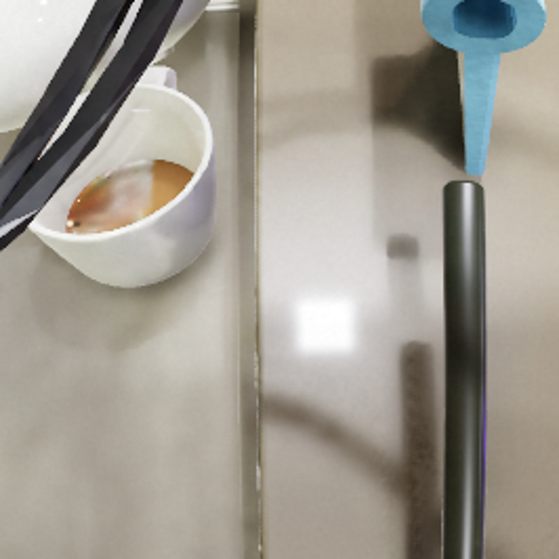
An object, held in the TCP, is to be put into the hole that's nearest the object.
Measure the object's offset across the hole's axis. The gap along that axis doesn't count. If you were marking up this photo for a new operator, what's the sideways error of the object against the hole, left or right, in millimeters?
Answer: Left, 6.4 mm
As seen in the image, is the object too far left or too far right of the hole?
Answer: Too far left
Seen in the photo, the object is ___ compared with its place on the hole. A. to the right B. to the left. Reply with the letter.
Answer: B
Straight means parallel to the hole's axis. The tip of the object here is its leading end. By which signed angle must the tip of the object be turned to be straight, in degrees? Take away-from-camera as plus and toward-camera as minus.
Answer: +8°
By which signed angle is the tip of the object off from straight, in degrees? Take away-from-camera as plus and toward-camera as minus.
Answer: -8°
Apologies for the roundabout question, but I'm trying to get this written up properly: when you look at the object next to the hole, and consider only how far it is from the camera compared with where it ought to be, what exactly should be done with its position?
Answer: Move it closer to the camera
